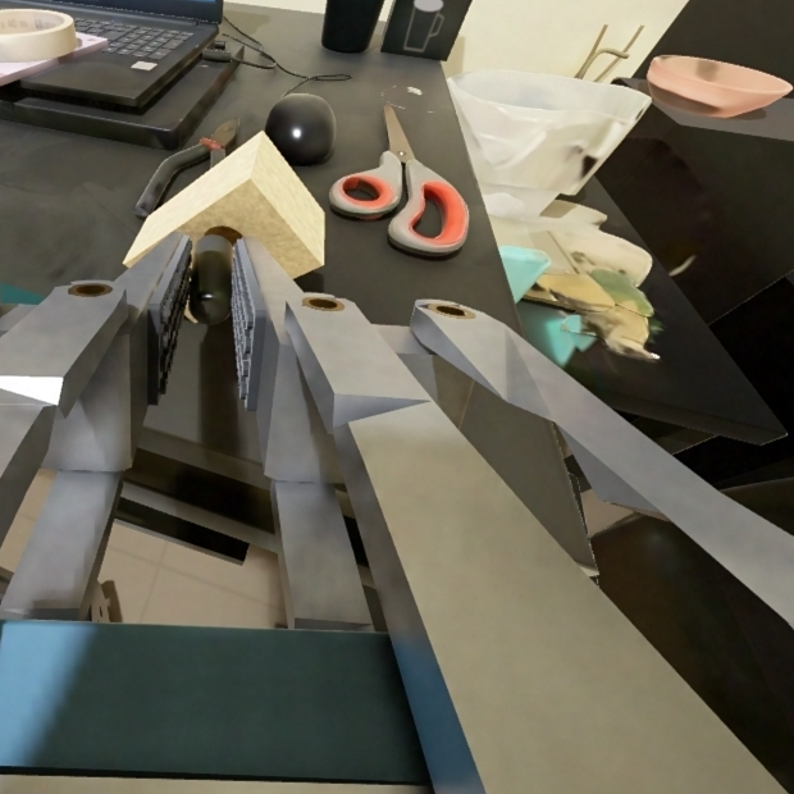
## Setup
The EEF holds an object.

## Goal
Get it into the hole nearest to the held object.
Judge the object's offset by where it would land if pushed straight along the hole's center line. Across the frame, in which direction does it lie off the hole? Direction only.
left
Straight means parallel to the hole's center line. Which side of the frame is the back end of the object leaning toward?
Right
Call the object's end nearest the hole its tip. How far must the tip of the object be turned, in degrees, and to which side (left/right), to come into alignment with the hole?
8 degrees, right
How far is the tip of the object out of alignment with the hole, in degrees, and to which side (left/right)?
8 degrees, left
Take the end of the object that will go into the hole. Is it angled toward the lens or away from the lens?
Away from the lens
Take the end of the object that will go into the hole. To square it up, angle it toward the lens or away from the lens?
Toward the lens
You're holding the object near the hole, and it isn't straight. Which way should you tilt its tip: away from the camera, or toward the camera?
toward
